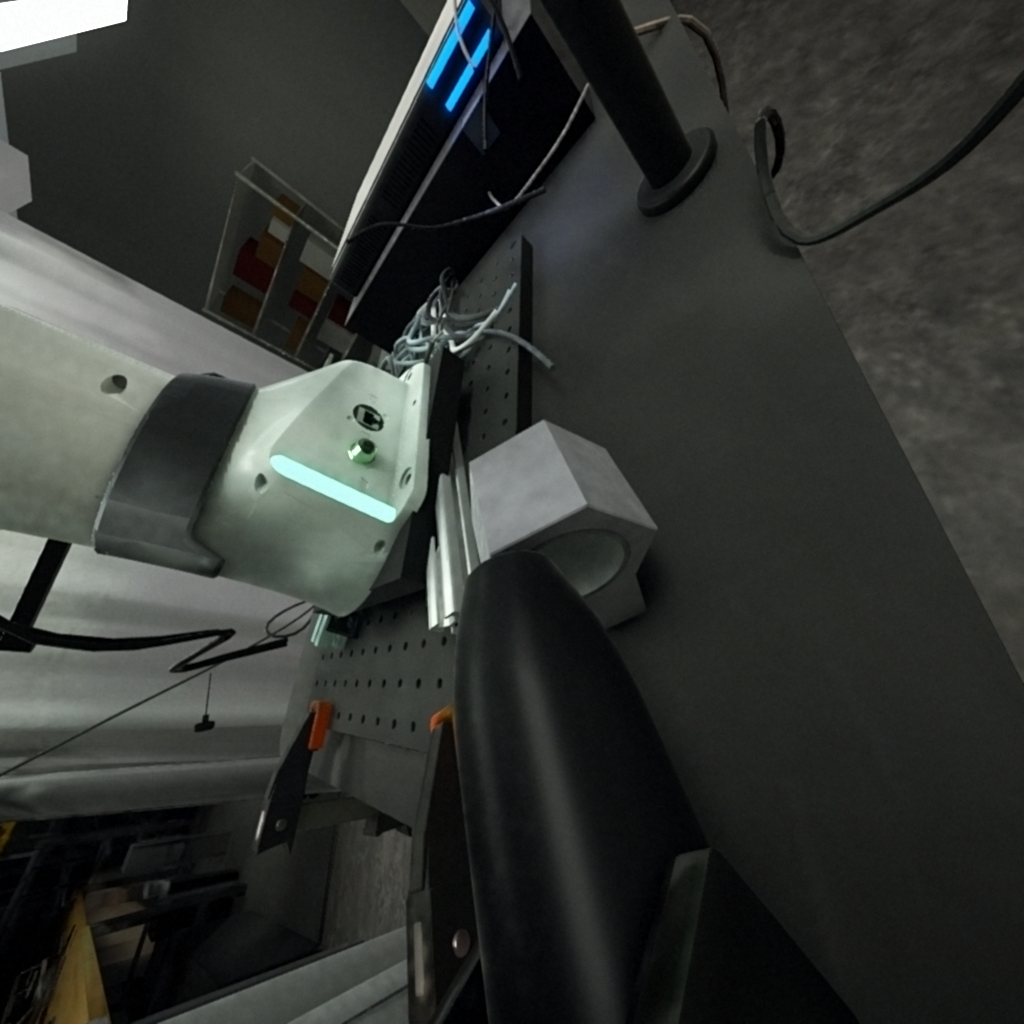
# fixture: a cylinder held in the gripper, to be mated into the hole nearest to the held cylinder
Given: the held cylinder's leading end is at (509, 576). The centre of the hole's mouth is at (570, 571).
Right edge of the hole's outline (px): (624, 553)
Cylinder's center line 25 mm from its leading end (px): (534, 667)
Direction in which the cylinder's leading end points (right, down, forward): [-0.24, -0.71, 0.66]
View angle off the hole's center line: 59.0 degrees
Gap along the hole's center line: 1.13 cm
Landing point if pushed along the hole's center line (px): (500, 544)
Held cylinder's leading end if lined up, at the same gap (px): (581, 600)
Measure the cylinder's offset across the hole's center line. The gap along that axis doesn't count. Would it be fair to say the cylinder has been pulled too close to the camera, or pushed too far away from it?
pulled
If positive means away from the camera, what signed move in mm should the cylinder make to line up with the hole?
+26.5 mm
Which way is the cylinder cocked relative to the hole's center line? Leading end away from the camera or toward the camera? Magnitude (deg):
1.0 degrees toward
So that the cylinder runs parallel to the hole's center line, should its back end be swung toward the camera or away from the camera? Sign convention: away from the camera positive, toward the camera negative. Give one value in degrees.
-1.0
